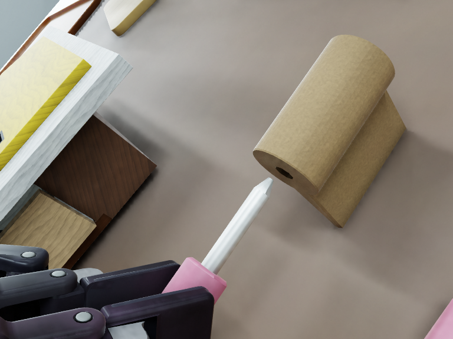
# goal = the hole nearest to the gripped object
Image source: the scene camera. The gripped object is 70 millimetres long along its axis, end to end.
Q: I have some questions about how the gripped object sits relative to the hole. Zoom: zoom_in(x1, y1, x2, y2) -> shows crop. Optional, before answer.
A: zoom_in(210, 120, 320, 230)
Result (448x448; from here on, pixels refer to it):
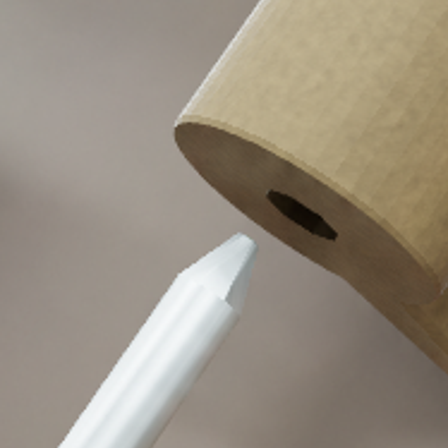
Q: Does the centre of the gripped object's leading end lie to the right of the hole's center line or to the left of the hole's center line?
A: Left
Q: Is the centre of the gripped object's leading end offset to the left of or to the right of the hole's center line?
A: Left
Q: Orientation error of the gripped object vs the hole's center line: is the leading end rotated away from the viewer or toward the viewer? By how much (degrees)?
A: Away, 1 degree
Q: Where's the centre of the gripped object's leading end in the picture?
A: [249, 239]
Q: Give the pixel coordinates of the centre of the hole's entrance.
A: [301, 215]
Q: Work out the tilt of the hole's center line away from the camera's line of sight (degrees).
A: 77 degrees
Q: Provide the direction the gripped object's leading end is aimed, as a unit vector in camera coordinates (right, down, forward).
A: [0.57, -0.80, 0.17]
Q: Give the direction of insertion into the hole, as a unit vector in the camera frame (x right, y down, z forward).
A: [0.57, -0.81, 0.16]
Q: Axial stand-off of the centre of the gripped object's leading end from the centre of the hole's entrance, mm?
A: 4.9 mm
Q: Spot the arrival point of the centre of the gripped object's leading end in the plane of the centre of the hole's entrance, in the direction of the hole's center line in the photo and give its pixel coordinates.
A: [277, 198]
